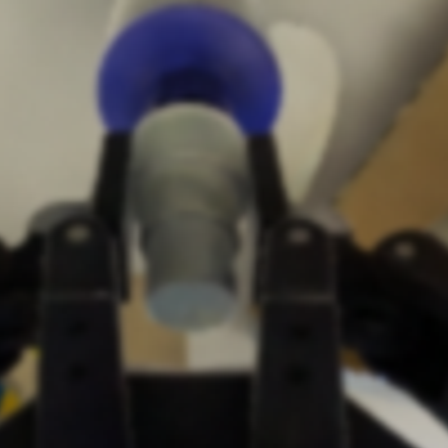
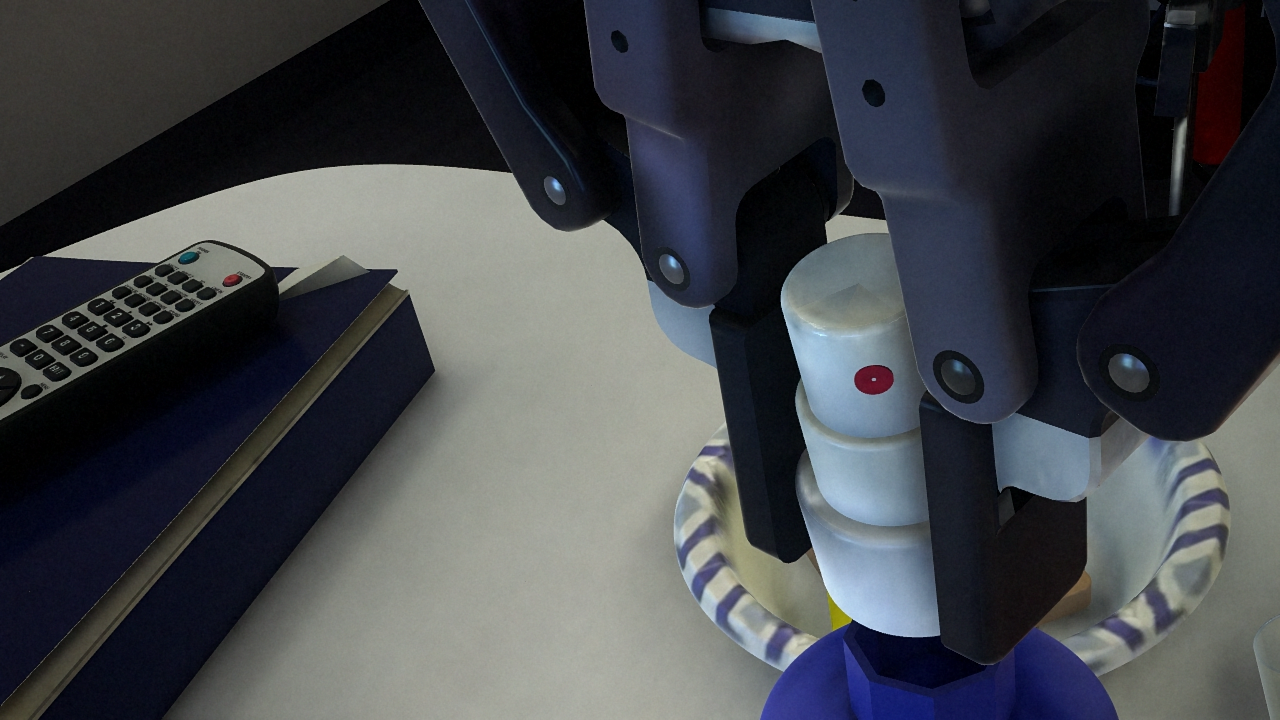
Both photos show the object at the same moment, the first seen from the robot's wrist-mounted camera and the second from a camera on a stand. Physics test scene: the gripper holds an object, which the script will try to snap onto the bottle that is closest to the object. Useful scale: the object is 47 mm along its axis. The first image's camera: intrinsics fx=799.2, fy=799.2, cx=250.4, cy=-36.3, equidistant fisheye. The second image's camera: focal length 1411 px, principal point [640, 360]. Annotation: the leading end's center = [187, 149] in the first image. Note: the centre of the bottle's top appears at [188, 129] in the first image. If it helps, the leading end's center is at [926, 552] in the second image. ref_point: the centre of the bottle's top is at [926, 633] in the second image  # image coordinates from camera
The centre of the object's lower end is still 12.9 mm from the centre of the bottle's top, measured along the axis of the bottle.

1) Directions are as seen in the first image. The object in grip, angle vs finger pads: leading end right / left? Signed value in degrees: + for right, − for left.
0

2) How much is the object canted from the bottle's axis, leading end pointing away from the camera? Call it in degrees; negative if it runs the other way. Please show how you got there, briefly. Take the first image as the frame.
Leading end at [187, 149]
30 mm back along its center line: [187, 242]
If it were straight, that would be at [189, 225]
The difference has a component of 18.3 px farther from the camera
At about 3.91 px/mm, that's 18.3 / 3.91 = 4.7 mm
Its back end leans asin(4.7 / 30) = 9° that way, so its leading end points closer to the camera
Answer: -9

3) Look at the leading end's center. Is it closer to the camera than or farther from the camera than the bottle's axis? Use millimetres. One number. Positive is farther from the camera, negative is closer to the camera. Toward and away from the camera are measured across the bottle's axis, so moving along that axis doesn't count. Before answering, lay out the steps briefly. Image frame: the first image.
The first image: leading end at [187, 149], bottle at [188, 129]
The second image: leading end at [926, 552], bottle at [926, 633]
Let g be the gap along the axis, d the offset away from the first image's camera, and s the offset to the right in the first image
s ≈ -0.4 mm
In the first image it looks 4.7 mm out along the axis: 0.49 g + 0.87 d = 4.7
In the second image it looks 10.2 mm out along the axis: 0.7 g - 0.56 d - 0.45 s = 10.2
Solving: g = 12.8 mm, d = -1.8 mm
Answer: -1.8

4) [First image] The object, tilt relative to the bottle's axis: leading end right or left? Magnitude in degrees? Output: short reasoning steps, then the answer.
Leading end at [187, 149]
30 mm back along its center line: [187, 242]
If it were straight, that would be at [189, 225]
The difference has a component of 2.1 px left
At about 4.96 px/mm, that's 2.1 / 4.96 = 0.4 mm
Its back end leans asin(0.4 / 30) = 1° that way, so its leading end points right
Answer: 1° right
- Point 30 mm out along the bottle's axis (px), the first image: [190, 196]
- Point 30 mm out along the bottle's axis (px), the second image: [911, 459]
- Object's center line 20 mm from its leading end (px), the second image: [899, 445]
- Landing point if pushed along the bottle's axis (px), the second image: [932, 623]
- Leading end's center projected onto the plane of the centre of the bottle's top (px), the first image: [187, 123]

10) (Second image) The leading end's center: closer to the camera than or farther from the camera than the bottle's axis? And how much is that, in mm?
1.6 mm farther
